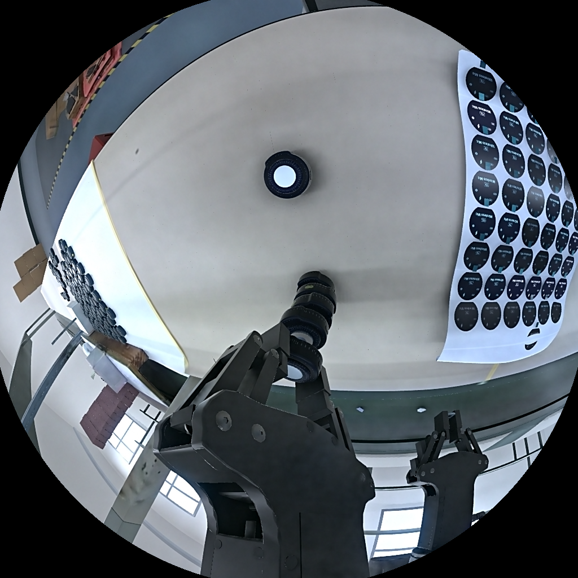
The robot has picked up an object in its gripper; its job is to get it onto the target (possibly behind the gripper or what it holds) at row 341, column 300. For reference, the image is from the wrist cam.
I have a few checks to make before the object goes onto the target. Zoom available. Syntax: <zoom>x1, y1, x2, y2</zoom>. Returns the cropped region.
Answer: <zoom>240, 300, 340, 400</zoom>
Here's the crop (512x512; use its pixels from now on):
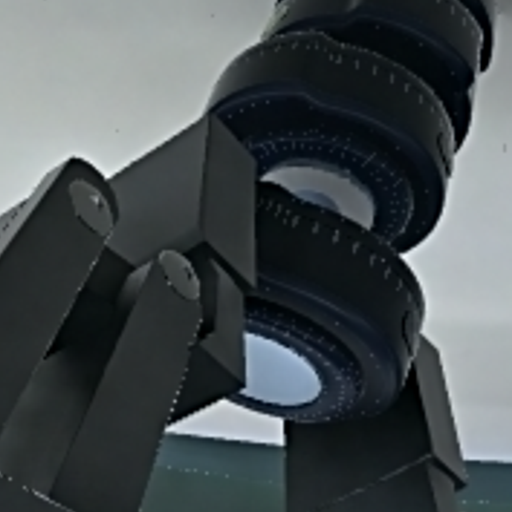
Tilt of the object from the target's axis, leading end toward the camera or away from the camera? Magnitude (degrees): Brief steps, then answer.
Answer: If it were straight, the object would be seen about 54° from end-on
It's seen about 57° from end-on
Its back end leans 57 - 54 = 3° away from the camera, so its leading end points toward the camera
So: toward, 3°
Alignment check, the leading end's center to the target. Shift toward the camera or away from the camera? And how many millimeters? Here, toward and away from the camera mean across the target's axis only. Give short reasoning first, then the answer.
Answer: Leading end at [290, 272], target at [312, 211]
Gap along the axis ≈ 10.7 mm
Pushed straight on, it lands at [313, 201]
Its miss has a component of 9.2 px toward the camera
Scale that way ≈ 5.55 px/mm
Offset = 9.2 / 5.55 = 1.7 mm
So: away, 1.7 mm
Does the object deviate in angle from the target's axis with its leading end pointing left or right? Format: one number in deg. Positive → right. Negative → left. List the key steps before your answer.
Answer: Leading end at [290, 272]
10 mm back along its center line: [257, 347]
If it were straight, that would be at [265, 346]
The difference has a component of 7.3 px left
At about 9.82 px/mm, that's 7.3 / 9.82 = 0.7 mm
Its back end leans asin(0.7 / 10) = 4° that way, so its leading end points right
So: 4
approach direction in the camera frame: [0.27, -0.55, 0.79]
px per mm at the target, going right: 8.6
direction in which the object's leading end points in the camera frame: [0.35, -0.58, 0.74]
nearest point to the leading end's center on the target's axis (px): [289, 281]
